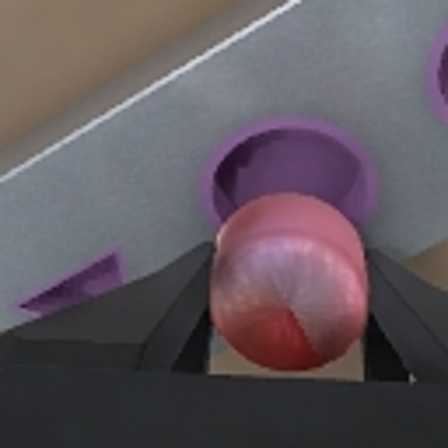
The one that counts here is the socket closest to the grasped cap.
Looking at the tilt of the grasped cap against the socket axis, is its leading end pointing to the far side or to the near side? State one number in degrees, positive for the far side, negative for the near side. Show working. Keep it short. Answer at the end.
If it were straight, the grasped cap would be seen about 44° from end-on
It's seen about 30° from end-on
Its tail end leans 44 - 30 = 14° to the near side, so its leading end points to the far side
Final answer: 14

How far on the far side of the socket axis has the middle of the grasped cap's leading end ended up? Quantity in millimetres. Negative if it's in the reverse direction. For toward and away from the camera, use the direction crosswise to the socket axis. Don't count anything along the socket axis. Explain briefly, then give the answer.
Leading end at (289, 262), socket at (289, 192)
Gap along the axis ≈ 6.9 mm
Pushed straight in, it lands at (287, 240)
Its miss has a component of 47.6 px to the far side
Scale that way ≈ 3.57 px/mm
Offset = 47.6 / 3.57 = 13.3 mm
Final answer: 13.3

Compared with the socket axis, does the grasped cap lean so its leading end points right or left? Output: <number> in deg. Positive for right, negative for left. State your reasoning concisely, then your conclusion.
Leading end at (289, 262)
10 mm back along its center line: (288, 288)
If it were straight, that would be at (292, 297)
The difference has a component of 2.7 px left
At about 4.94 px/mm, that's 2.7 / 4.94 = 0.5 mm
Its tail end leans asin(0.5 / 10) = 3° that way, so its leading end points right
Final answer: 3

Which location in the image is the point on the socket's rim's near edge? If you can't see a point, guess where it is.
(283, 127)

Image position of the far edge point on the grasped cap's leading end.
(294, 328)

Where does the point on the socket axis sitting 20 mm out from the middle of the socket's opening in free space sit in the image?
(296, 258)

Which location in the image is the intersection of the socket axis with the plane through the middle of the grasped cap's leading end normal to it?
(291, 213)

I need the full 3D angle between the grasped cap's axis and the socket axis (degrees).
14
